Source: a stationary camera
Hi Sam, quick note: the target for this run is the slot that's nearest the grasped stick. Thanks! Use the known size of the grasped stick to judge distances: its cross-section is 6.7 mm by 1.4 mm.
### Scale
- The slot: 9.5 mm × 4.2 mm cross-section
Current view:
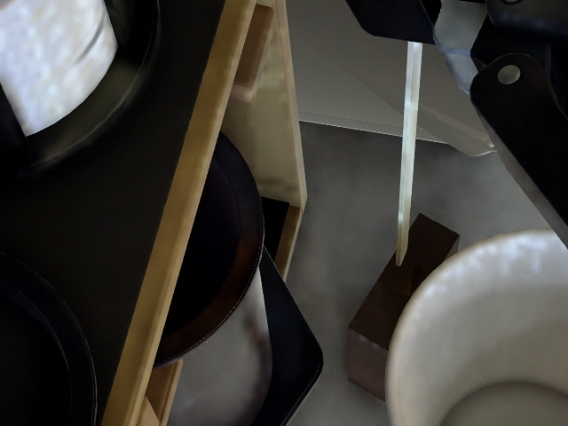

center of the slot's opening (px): [411, 279]
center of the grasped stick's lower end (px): [401, 257]
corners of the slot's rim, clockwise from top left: [413, 263], [425, 270], [409, 296], [397, 289]
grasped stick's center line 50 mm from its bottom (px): [405, 196]
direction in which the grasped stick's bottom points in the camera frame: [0.04, 0.35, 0.93]
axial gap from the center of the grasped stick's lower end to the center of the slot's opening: 9 mm
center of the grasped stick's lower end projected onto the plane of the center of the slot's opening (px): [400, 267]
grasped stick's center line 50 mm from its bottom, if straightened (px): [405, 196]

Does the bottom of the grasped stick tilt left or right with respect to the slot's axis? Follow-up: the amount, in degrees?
right, 0.2°

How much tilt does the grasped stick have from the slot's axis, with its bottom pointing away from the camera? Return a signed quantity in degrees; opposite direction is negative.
0.0

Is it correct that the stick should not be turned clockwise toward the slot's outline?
No

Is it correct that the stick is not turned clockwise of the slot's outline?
Yes

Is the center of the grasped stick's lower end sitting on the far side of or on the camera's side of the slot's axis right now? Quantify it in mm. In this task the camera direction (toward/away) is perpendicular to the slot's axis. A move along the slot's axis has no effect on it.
far side, 4 mm

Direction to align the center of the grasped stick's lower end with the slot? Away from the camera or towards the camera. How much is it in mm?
towards, 4 mm
